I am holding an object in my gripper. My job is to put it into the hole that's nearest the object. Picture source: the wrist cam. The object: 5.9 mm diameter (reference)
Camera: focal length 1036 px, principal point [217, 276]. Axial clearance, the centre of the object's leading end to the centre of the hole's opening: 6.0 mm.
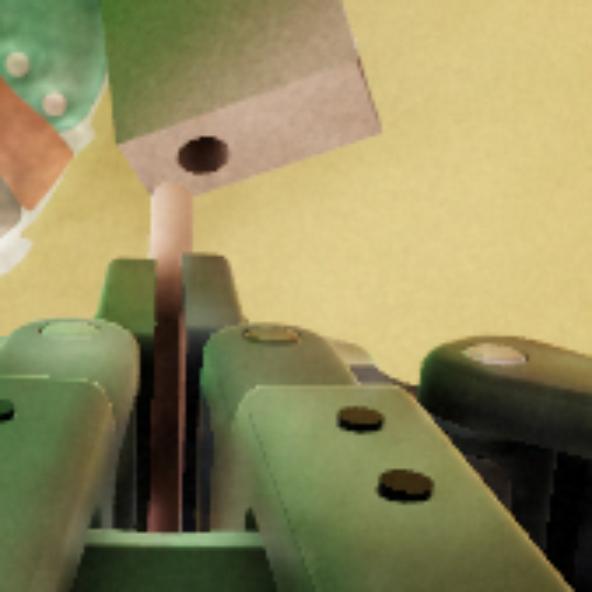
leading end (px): [173, 190]
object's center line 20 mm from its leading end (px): [169, 302]
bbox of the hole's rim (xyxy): [176, 136, 230, 174]
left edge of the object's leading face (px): [152, 191]
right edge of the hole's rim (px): [230, 151]
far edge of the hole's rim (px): [206, 173]
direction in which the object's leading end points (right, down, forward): [0.00, -0.78, 0.62]
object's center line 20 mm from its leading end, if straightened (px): [189, 304]
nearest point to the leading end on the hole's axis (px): [208, 186]
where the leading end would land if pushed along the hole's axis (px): [168, 159]
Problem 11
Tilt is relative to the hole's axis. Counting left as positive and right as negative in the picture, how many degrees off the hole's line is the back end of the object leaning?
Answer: 7°
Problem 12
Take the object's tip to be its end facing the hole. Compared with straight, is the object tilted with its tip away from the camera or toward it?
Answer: It's tilted with its tip away from the camera.
